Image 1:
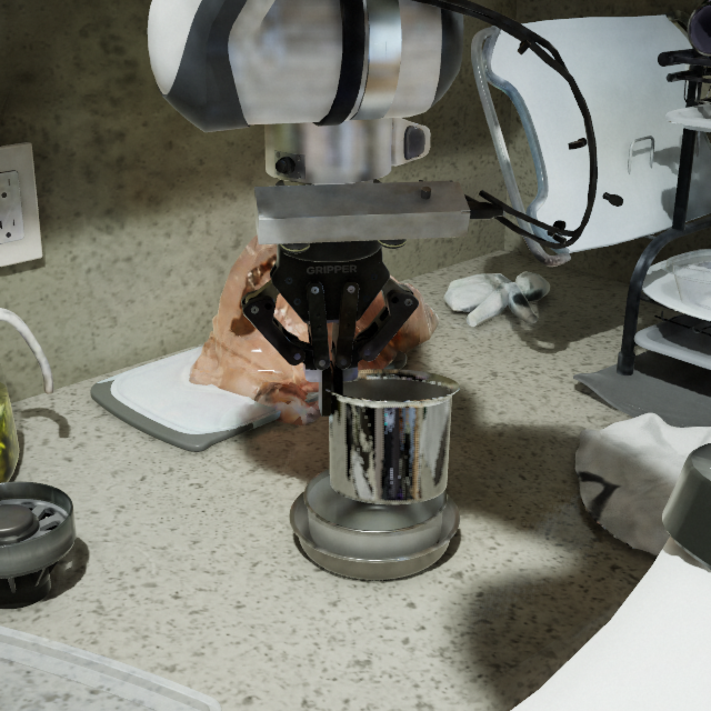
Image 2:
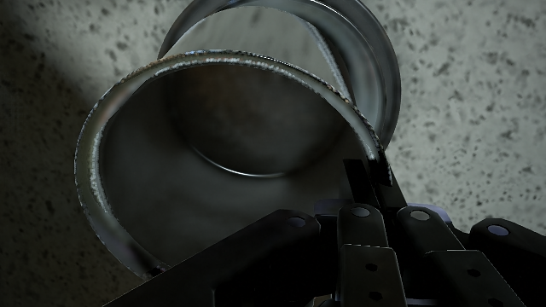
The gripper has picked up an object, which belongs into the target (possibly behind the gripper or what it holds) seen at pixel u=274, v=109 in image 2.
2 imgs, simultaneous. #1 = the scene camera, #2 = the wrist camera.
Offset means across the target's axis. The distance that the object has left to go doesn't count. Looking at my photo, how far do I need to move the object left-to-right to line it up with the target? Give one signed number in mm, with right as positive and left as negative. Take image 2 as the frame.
+8.4 mm
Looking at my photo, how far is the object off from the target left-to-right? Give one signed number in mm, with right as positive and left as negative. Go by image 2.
-8.4 mm
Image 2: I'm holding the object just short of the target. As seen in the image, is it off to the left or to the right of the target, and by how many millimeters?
To the left, 8.4 mm
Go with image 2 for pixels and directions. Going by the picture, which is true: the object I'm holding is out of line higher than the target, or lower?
higher
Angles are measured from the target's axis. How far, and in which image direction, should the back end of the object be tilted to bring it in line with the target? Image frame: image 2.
3° to the right
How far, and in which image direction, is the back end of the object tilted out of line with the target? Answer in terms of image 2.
3° to the left
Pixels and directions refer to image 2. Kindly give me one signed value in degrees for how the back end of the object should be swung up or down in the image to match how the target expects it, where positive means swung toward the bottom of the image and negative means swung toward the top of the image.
-10°
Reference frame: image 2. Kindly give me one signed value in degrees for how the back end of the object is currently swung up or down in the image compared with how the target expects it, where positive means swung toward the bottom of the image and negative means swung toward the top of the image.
+10°
